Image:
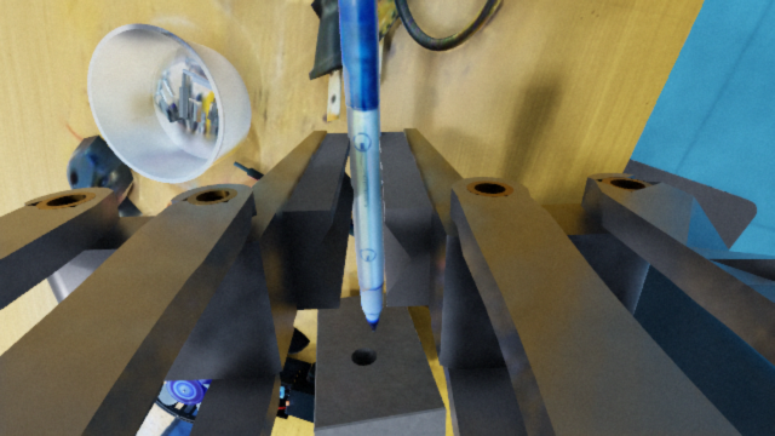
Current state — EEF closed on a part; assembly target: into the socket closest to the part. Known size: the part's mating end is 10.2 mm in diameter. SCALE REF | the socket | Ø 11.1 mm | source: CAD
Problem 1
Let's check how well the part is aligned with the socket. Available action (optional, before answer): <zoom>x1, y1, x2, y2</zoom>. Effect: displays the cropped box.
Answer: <zoom>290, 240, 460, 410</zoom>
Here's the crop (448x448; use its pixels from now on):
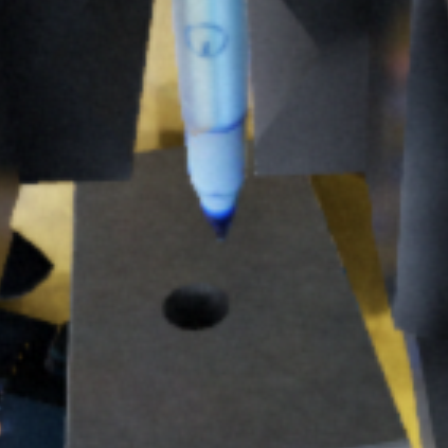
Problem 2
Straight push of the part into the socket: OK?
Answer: No. Swing the part's rear end 13.5 deg away from the viewer, pivoting on its leading end. Move the part 4.8 mm to the left and 0.8 mm toward the viewer. Then slide it straight in.
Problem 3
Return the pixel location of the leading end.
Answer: (221, 239)
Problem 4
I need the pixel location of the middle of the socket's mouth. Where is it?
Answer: (196, 306)
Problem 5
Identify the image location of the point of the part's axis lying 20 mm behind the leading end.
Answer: (217, 151)
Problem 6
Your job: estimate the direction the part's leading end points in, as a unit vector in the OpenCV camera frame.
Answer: [0.01, 0.84, 0.55]
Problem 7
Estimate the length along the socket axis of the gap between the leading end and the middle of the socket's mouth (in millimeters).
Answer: 12.0
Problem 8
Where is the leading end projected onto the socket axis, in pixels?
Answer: (192, 245)
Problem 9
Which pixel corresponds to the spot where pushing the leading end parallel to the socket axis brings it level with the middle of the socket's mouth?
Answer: (224, 300)
